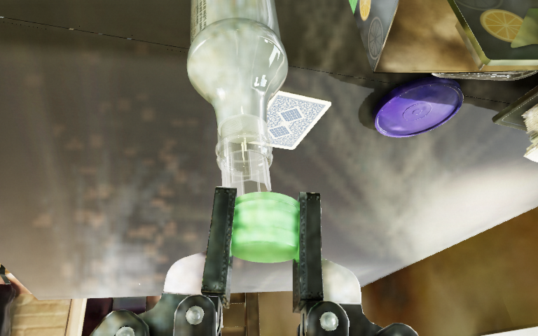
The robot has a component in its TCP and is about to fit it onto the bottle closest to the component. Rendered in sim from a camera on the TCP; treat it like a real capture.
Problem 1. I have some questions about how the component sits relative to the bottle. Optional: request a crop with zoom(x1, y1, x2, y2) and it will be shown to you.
zoom(150, 90, 350, 290)
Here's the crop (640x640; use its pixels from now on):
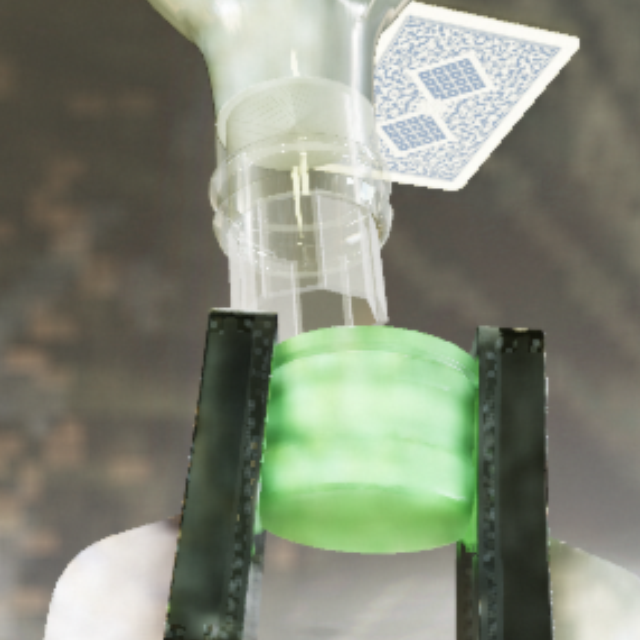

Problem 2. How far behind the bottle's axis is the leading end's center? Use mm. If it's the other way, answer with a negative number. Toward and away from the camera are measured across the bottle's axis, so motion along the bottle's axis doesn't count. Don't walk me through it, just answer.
-12.3

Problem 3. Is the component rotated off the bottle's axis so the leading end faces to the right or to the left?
Right

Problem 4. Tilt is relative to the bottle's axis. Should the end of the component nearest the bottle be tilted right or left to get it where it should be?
left
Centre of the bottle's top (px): (311, 321)
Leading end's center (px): (371, 372)
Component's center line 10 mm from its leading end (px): (367, 456)
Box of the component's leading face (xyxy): [262, 323, 481, 414]
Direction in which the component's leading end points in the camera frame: [0.04, -0.87, 0.50]
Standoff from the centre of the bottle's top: 13.3 mm
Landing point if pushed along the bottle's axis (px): (361, 270)
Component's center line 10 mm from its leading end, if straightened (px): (379, 456)
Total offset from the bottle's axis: 14.0 mm
